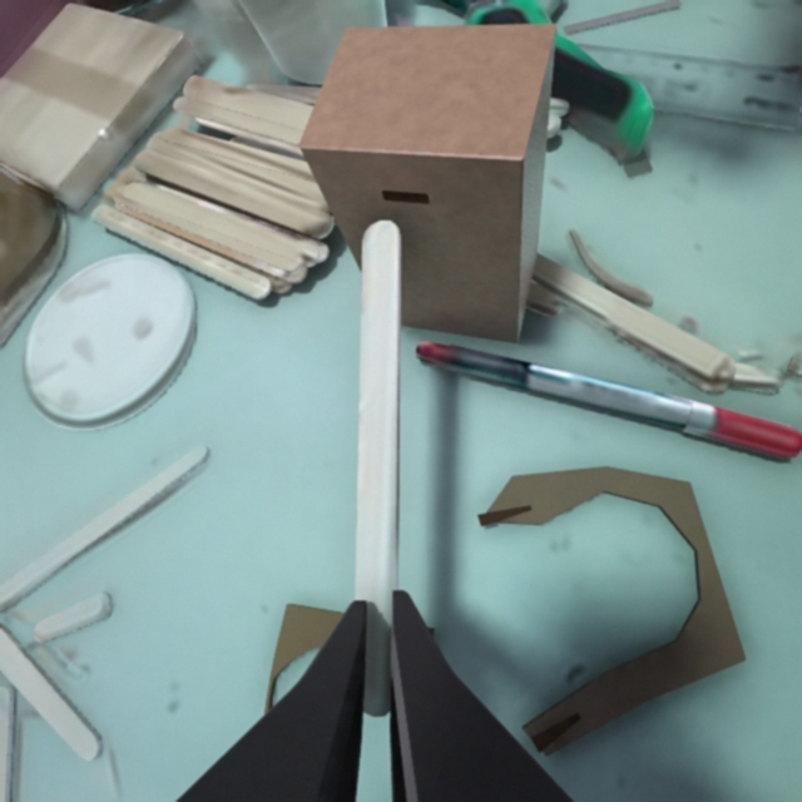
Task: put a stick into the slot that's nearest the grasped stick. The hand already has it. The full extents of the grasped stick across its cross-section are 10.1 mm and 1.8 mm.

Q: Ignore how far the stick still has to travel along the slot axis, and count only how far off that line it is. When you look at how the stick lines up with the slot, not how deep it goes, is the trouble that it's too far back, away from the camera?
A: Yes

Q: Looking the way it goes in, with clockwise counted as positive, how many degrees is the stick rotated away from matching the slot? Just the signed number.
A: -11

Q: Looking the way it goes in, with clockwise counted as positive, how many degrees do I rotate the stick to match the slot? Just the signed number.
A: +11

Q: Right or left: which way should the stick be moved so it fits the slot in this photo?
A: right

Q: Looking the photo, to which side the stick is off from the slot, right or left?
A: Left

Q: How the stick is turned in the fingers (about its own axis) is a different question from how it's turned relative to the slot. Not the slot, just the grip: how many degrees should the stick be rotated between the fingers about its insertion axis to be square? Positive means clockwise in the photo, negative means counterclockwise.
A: 25°

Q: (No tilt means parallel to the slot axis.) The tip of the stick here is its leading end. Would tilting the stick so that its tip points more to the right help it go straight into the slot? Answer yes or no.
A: yes

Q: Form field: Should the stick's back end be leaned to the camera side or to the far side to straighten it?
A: The back end should be leaned 3° to the camera side.

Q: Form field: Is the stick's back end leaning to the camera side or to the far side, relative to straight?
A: The back end leans 3° to the far side.
